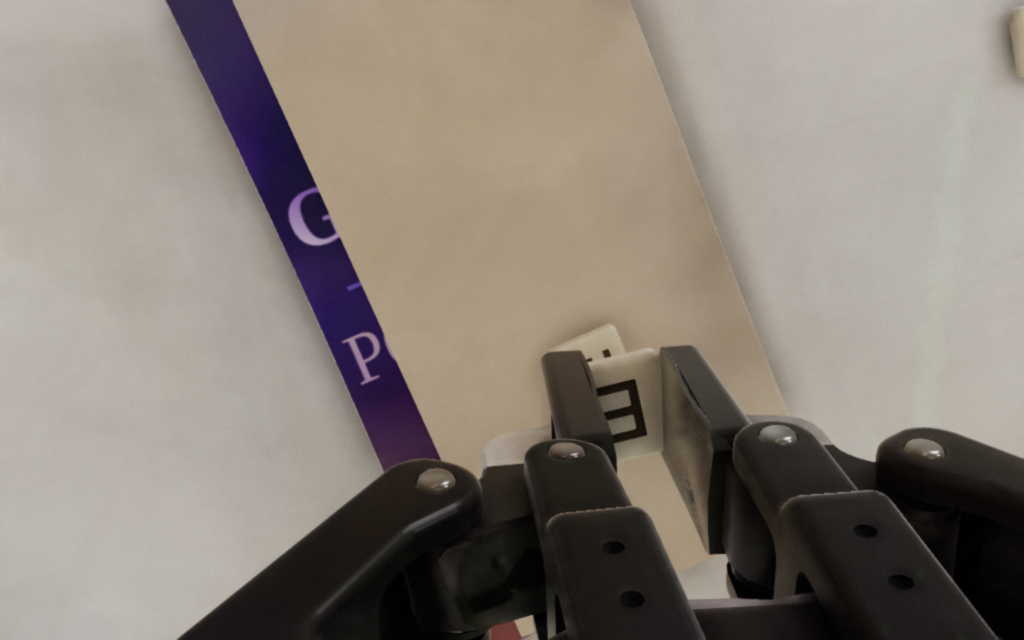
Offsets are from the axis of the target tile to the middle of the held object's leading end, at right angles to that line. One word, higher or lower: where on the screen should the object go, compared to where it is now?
lower
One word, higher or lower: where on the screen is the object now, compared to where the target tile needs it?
higher
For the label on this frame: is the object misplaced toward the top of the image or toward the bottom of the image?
Top
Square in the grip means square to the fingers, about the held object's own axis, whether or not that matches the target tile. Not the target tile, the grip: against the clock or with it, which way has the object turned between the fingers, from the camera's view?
against
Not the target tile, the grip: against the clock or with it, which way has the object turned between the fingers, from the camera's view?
against
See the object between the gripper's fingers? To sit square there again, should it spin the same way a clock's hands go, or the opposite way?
It should spin the same way as a clock's hands, by 10°.
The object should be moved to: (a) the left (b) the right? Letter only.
b
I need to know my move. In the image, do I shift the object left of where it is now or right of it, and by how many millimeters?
Right of it, 4.5 mm
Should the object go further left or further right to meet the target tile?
right
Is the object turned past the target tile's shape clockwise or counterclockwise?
clockwise
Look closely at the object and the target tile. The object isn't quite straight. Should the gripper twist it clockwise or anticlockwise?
anticlockwise
